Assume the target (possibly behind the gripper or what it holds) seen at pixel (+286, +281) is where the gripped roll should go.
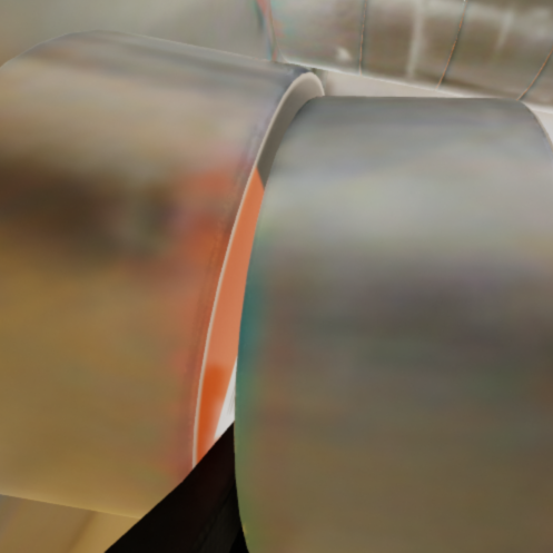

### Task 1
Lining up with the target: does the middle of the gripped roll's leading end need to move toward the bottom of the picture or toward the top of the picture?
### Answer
Up
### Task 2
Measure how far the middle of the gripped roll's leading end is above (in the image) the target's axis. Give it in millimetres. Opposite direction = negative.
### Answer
-6.7
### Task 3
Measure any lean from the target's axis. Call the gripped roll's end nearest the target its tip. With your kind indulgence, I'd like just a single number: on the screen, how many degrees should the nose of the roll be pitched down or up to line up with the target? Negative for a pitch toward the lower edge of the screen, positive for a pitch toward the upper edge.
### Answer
+6.8°
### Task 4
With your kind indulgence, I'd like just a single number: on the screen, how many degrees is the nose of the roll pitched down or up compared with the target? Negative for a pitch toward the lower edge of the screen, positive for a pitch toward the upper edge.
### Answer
-6.8°
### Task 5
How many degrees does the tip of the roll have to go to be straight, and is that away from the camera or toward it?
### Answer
7.6°, toward the camera
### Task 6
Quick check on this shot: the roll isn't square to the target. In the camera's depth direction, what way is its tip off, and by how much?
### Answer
Away from the camera, 7.6°
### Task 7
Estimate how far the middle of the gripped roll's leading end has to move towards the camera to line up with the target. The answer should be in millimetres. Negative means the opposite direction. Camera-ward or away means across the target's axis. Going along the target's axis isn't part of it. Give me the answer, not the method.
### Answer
-0.5
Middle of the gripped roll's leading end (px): (320, 309)
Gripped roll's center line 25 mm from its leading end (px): (399, 314)
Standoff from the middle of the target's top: 12.6 mm
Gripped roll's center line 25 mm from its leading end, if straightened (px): (397, 323)
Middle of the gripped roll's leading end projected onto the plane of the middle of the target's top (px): (281, 302)
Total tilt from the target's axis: 10.2°
